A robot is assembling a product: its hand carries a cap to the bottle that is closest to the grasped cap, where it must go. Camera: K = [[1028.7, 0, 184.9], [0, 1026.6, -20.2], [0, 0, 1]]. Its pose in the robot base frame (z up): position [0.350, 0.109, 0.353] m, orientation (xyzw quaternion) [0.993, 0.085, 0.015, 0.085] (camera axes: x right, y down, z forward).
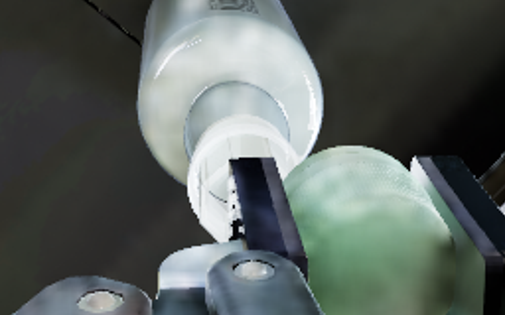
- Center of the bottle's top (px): (250,205)
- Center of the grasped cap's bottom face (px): (346,218)
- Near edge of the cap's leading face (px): (326,148)
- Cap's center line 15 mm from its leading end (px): (367,263)
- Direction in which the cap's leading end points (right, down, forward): [-0.05, -0.20, 0.98]
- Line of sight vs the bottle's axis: 23°
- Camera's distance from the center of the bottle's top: 20.7 cm
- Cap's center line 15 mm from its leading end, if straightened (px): (363,259)
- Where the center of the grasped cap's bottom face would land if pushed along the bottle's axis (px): (315,145)
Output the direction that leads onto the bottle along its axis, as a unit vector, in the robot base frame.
[0.00, 0.00, -1.00]
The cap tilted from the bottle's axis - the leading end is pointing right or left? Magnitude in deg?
1° left
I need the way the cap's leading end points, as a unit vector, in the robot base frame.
[-0.04, 0.03, -1.00]
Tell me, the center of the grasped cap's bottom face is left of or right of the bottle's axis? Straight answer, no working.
Right
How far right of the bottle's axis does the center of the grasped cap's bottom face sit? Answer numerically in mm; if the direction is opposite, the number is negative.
16
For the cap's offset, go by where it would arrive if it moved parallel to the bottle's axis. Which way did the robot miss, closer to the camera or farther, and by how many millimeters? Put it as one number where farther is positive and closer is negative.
-8 mm
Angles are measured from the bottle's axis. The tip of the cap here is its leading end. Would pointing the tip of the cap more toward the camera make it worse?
Yes
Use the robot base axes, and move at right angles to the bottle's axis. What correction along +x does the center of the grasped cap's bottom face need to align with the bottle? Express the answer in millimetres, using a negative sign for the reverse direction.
-10
